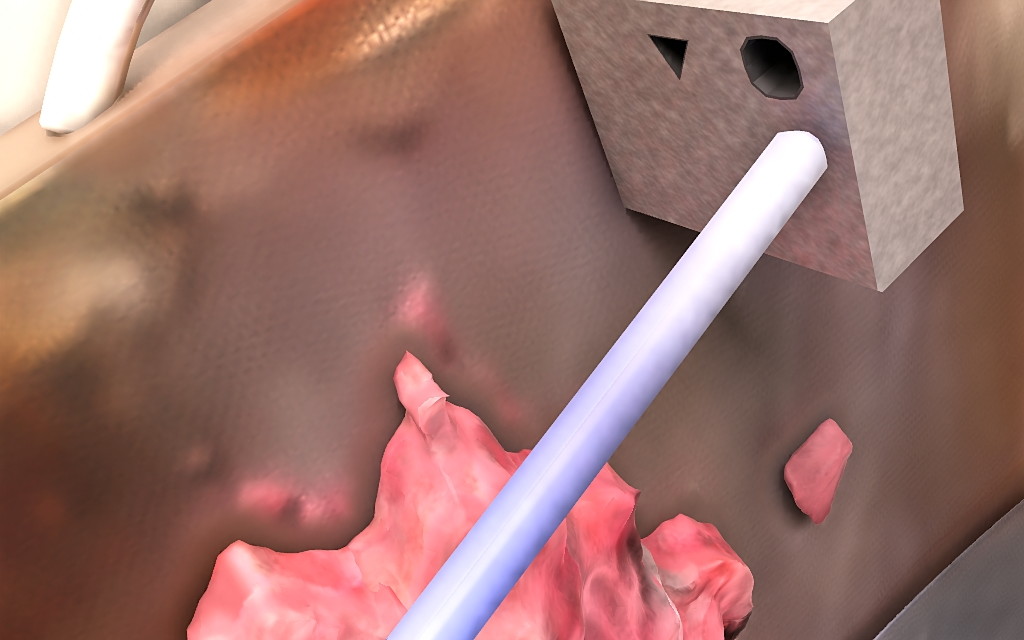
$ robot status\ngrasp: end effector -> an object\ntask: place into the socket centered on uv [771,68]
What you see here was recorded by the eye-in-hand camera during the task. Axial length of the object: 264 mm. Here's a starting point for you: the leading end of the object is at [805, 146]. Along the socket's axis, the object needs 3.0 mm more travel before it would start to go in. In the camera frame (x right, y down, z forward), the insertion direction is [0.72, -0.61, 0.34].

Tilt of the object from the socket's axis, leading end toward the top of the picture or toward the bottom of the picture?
up
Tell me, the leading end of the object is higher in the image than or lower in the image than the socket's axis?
lower
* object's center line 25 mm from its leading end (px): [695, 290]
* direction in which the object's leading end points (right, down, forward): [0.60, -0.73, 0.33]
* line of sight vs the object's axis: 54°
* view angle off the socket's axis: 51°
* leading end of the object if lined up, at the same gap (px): [756, 81]
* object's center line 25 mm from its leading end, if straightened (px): [671, 266]
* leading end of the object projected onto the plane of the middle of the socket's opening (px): [820, 133]
